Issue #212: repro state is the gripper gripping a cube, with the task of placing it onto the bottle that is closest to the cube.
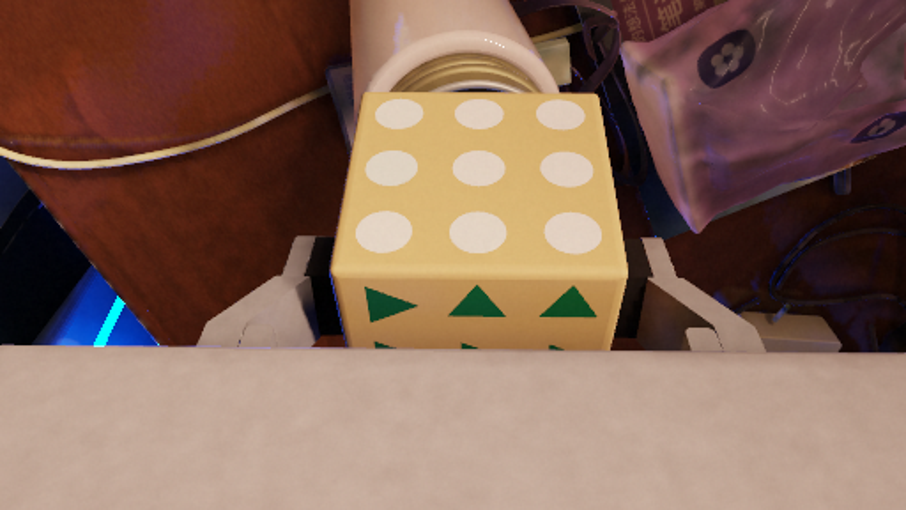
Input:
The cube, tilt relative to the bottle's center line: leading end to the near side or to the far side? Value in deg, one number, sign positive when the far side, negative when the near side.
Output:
-9

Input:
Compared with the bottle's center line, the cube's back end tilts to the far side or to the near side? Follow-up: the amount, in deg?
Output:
9° to the far side

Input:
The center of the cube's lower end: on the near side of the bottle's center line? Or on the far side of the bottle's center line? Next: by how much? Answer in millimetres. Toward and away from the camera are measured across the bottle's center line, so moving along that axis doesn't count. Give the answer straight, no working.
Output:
4.3 mm to the near side

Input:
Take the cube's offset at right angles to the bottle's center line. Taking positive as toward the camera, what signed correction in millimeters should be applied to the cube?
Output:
-4.3 mm

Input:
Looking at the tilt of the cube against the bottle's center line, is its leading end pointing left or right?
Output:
Right

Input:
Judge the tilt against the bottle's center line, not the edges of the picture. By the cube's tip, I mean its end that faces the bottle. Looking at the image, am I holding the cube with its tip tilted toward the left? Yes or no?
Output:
No

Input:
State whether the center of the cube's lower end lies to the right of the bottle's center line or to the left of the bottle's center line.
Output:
Right

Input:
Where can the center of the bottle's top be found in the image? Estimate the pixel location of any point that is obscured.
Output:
(471, 170)

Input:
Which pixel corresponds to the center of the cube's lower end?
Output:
(478, 177)

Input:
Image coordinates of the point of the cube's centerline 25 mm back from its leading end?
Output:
(477, 246)

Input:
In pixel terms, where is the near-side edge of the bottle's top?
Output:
(445, 85)

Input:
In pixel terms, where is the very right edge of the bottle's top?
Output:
(563, 142)

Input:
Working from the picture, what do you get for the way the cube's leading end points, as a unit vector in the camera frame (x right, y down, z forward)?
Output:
[0.03, -0.75, 0.66]

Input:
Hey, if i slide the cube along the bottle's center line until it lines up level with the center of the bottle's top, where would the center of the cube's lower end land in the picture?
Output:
(471, 156)
